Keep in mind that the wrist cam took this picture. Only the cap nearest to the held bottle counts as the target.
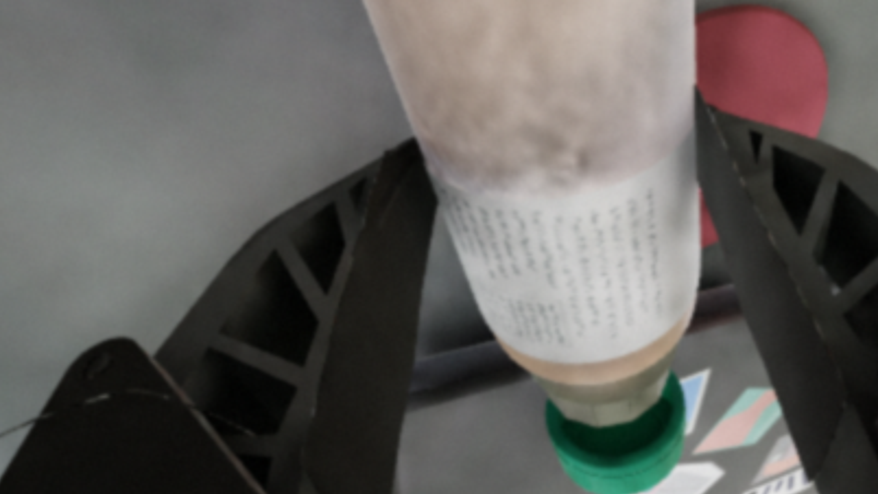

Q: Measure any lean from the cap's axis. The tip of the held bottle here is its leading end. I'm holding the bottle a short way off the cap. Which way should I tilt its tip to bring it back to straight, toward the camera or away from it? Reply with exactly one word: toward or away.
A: toward

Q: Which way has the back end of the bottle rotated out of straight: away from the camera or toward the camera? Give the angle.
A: Toward the camera, 2.8°

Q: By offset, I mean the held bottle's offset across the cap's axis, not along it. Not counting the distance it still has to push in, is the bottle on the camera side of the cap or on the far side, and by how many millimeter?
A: On the far side, 3 mm.

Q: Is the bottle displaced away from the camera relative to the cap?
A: Yes
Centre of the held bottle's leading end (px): (606, 370)
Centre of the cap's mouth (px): (614, 403)
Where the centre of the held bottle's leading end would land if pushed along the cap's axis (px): (610, 395)
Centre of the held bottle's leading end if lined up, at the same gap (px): (610, 378)
